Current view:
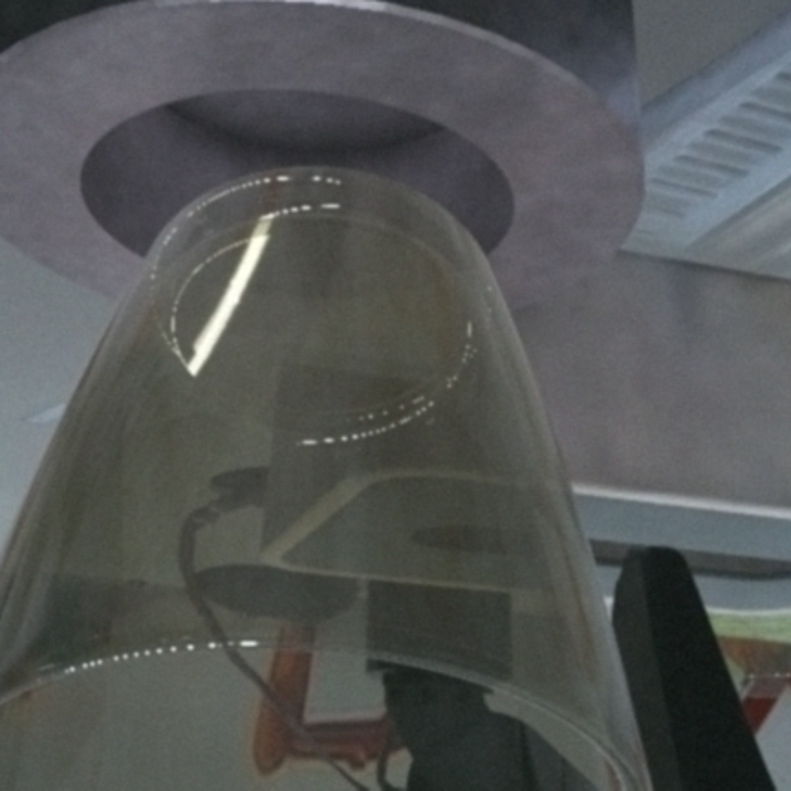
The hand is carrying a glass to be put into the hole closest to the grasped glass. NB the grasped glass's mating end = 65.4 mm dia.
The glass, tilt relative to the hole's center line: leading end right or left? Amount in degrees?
1 degree right

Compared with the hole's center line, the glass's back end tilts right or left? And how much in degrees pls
1 degree left

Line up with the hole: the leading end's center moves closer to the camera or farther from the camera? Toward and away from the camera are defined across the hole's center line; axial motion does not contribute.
Farther

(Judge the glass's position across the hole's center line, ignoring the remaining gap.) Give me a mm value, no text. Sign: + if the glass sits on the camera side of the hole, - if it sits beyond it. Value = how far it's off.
4.4

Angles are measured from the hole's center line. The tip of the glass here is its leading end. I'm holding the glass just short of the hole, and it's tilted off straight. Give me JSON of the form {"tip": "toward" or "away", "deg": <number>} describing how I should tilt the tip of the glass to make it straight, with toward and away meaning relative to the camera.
{"tip": "toward", "deg": 24}

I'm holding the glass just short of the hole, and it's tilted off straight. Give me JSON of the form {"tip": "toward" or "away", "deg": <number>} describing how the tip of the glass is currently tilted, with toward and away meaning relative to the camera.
{"tip": "away", "deg": 24}
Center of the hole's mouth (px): (298, 211)
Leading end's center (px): (318, 306)
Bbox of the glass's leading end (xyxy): [142, 161, 496, 424]
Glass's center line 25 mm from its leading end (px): (310, 429)
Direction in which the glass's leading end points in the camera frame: [0.02, -0.65, 0.76]
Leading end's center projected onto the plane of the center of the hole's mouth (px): (325, 200)
